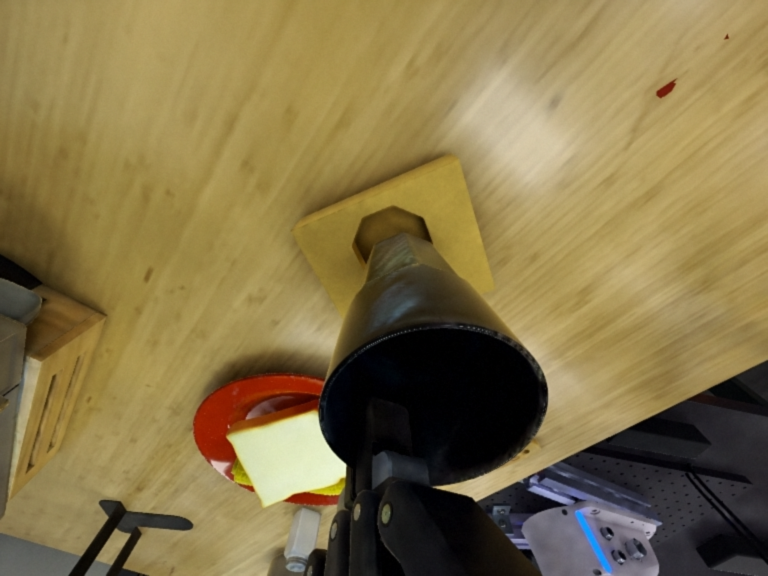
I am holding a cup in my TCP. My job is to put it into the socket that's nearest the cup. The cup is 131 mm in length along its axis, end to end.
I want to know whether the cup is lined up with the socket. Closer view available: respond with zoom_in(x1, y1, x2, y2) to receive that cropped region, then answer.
zoom_in(120, 50, 530, 460)
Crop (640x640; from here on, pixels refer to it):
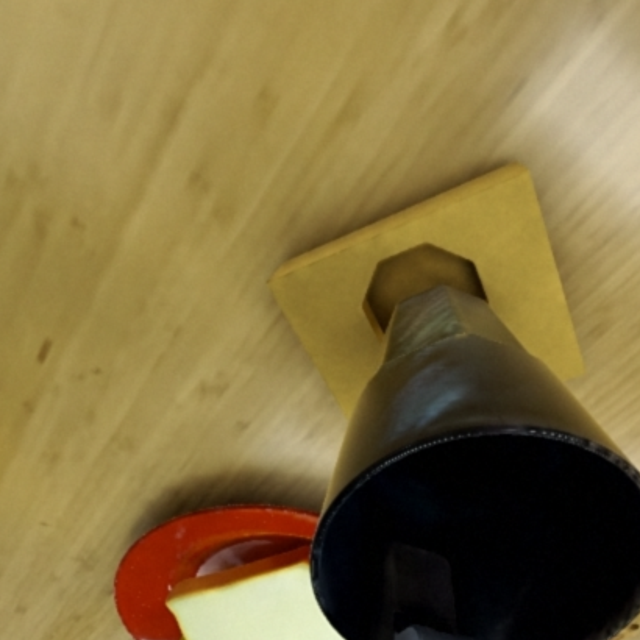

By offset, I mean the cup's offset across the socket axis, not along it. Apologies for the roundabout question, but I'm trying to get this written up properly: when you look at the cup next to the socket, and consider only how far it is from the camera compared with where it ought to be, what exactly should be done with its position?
Move it closer to the camera

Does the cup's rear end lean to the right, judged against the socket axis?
Yes

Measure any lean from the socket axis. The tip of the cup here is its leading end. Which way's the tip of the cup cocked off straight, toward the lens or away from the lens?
Away
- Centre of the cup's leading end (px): (440, 340)
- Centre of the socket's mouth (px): (425, 306)
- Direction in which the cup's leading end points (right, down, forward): [-0.02, -0.45, 0.89]
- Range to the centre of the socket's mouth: 22.0 cm
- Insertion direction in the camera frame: [0.04, -0.50, 0.87]
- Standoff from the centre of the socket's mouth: 6.9 mm
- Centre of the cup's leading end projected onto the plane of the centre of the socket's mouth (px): (440, 334)
